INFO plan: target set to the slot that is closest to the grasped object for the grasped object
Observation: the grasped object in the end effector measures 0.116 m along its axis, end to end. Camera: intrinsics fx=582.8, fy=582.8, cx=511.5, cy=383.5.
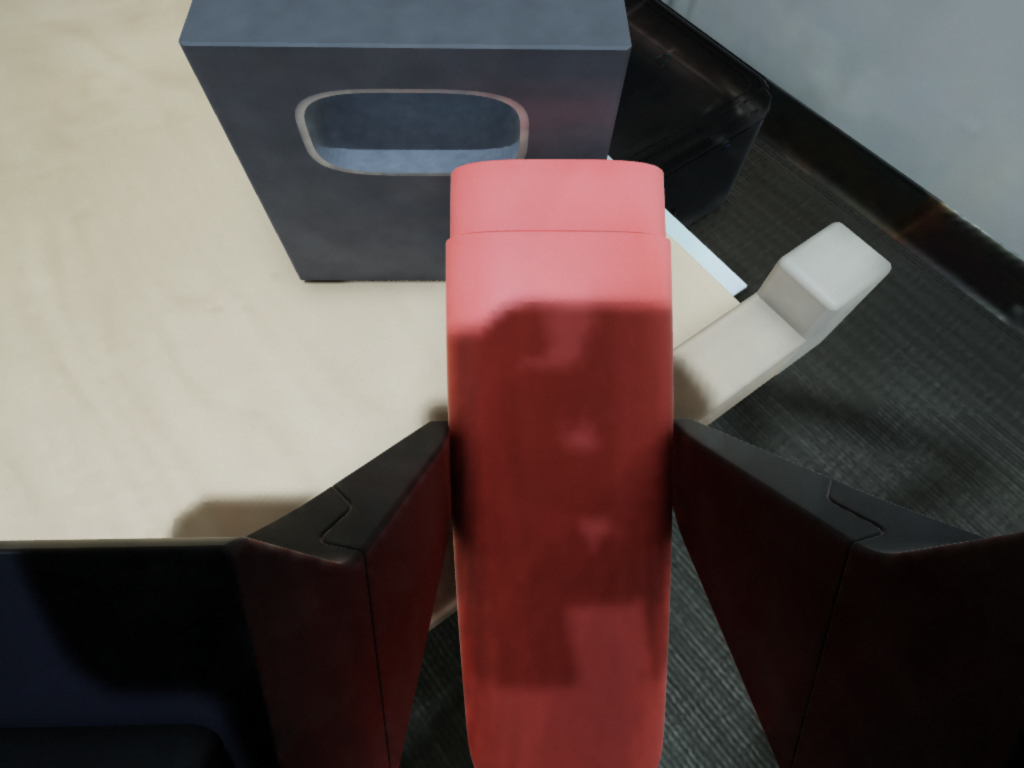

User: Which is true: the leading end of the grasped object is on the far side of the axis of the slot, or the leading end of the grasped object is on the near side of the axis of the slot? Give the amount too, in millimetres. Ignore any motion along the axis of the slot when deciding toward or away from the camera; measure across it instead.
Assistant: 1.7 mm to the near side

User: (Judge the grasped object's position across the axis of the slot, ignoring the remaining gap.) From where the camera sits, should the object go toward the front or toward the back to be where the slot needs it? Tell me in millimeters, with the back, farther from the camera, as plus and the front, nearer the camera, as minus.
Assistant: +1.7 mm

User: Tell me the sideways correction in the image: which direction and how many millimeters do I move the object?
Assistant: Left, 28.1 mm

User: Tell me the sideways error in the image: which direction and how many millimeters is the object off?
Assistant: Right, 28.1 mm

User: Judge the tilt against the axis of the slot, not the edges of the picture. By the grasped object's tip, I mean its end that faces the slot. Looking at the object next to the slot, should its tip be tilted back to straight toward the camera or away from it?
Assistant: Its tip should be tilted back away from the camera.

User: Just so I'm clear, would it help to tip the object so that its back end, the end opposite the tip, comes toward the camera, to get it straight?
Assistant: Yes
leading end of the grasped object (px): [555, 180]
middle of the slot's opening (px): [415, 135]
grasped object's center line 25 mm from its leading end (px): [557, 306]
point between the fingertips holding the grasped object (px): [552, 446]
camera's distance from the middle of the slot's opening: 13.1 cm
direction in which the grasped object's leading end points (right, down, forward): [0.00, -1.00, 0.09]
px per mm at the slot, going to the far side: 4.0

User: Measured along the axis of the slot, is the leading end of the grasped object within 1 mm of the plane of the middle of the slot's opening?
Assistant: no
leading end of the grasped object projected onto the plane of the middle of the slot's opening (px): [552, 132]
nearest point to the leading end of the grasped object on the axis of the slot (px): [411, 184]
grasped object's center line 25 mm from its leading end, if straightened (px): [563, 286]
